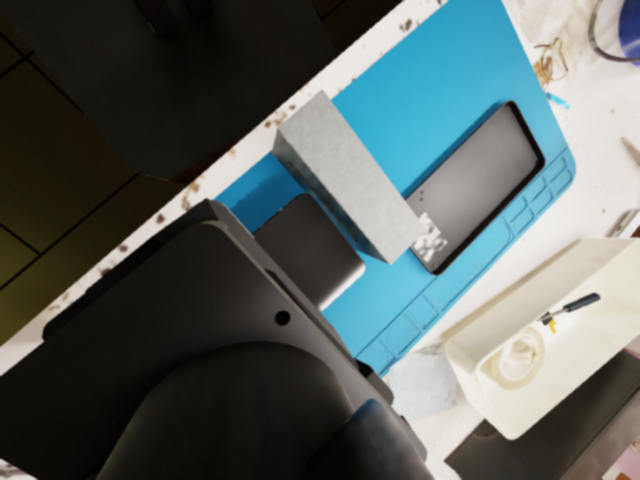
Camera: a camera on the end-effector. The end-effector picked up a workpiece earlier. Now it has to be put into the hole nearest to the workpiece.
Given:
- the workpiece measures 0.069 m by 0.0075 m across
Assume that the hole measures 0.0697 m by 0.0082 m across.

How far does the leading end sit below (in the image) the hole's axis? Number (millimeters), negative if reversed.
18.5
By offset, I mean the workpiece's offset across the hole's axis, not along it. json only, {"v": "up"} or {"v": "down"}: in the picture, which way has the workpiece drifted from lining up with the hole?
{"v": "down"}
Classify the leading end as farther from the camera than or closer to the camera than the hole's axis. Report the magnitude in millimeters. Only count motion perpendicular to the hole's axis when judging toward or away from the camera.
Unclear from this view: somewhere between 6.0 mm closer and 7.0 mm farther. I'd look again from closer, or from another side.
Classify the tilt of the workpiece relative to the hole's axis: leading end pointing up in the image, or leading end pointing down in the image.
down
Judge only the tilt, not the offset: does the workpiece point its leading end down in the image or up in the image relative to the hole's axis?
down
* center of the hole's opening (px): (325, 204)
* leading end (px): (338, 230)
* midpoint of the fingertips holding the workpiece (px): (253, 301)
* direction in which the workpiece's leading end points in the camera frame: [0.75, -0.65, 0.09]
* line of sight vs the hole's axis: 78 deg
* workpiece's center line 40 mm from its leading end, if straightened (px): (294, 272)
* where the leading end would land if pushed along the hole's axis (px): (343, 224)
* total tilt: 2 deg
